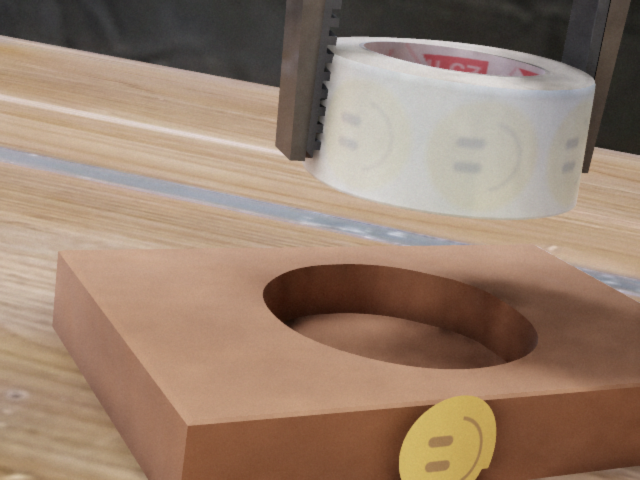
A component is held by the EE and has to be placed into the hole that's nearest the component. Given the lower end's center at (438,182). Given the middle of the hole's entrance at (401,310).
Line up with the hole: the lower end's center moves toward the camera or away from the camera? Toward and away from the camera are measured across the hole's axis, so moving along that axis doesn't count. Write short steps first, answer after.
Lower end at (438,182), hole at (401,310)
Gap along the axis ≈ 35.5 mm
Pushed straight in, it lands at (414,318)
Its miss has a component of 4.9 px toward the camera
Scale that way ≈ 1.34 px/mm
Offset = 4.9 / 1.34 = 3.7 mm
Answer: away
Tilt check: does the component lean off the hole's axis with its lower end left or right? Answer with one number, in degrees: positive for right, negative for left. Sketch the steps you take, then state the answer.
Lower end at (438,182)
30 mm back along its center line: (456,59)
If it were straight, that would be at (460,59)
The difference has a component of 3.6 px left
At about 4.27 px/mm, that's 3.6 / 4.27 = 0.8 mm
Its back end leans asin(0.8 / 30) = 2° that way, so its lower end points right
Answer: 2
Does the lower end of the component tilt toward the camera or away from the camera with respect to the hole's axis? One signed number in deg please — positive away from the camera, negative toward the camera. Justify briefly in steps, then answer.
If it were straight, the component would be seen about 77° from end-on
It's seen about 77° from end-on
Its back end leans 77 - 77 = 0°
Answer: 0
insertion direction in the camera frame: [-0.14, 0.95, 0.29]
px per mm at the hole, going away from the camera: 1.3
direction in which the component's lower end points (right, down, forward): [-0.11, 0.95, 0.28]
